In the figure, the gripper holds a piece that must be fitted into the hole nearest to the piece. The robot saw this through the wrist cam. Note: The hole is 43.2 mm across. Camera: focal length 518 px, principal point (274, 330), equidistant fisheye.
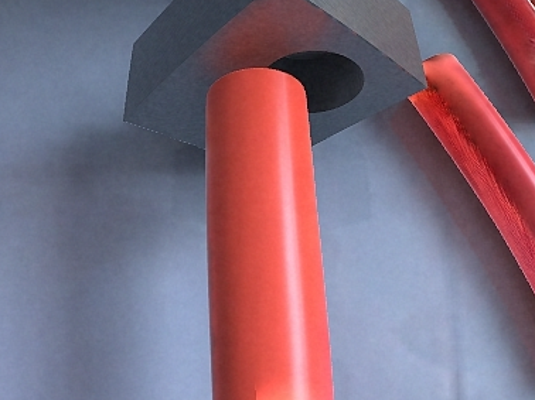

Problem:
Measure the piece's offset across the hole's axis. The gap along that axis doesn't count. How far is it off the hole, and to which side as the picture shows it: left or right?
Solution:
22.4 mm to the left
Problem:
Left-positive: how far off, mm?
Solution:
22.4 mm
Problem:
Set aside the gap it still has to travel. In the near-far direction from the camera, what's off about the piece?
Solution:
It's too near the camera.
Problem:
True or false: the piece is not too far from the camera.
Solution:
True
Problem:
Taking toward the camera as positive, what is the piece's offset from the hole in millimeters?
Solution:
8.9 mm
